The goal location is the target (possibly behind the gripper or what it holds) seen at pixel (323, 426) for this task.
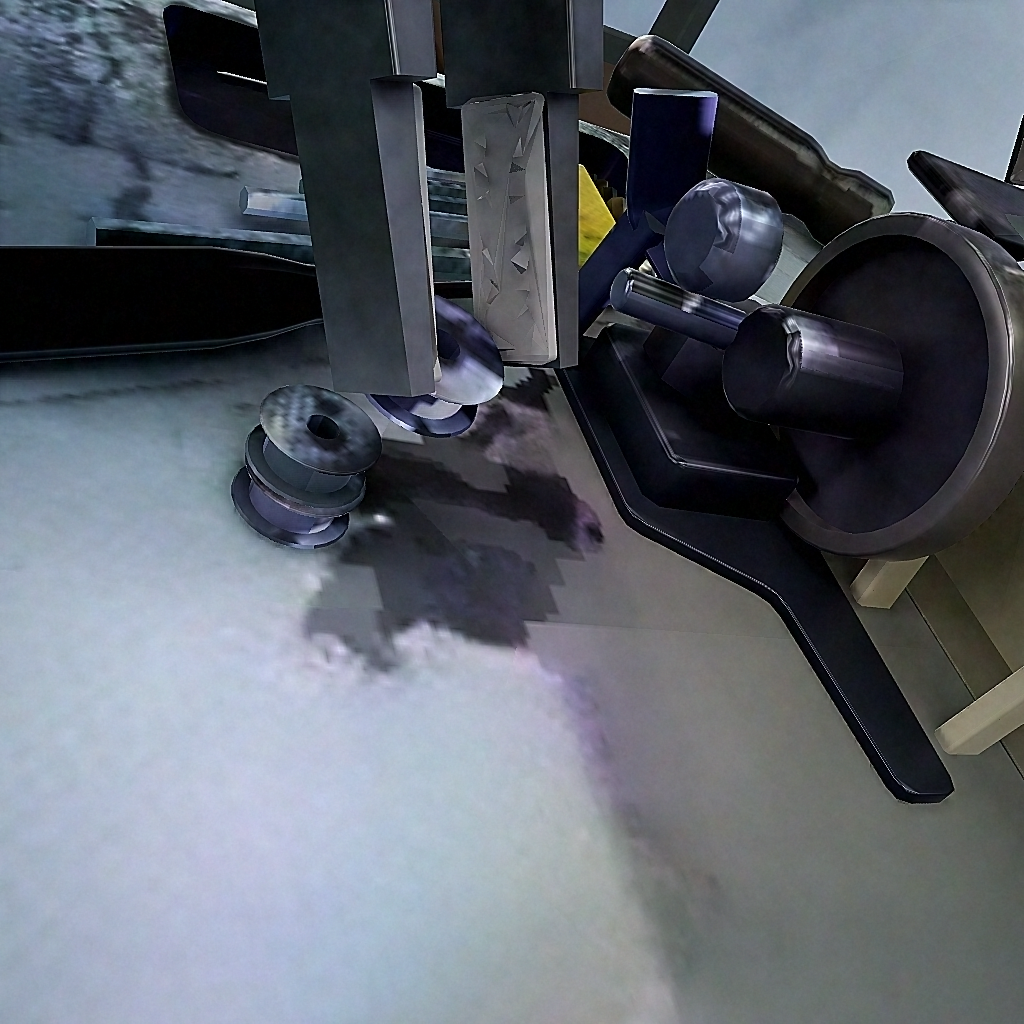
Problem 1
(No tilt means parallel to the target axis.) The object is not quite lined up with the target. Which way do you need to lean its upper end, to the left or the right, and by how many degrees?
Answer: To the left, 7.3°

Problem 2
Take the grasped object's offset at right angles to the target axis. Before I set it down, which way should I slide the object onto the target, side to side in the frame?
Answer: Left

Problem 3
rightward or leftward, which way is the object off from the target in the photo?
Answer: rightward

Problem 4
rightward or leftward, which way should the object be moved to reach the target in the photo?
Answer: leftward

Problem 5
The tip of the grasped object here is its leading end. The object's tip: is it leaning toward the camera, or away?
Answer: away

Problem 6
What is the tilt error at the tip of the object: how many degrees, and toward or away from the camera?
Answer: 5.5° away from the camera

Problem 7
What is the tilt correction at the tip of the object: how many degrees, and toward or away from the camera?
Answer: 5.5° toward the camera

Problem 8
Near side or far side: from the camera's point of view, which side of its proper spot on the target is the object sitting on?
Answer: Near side
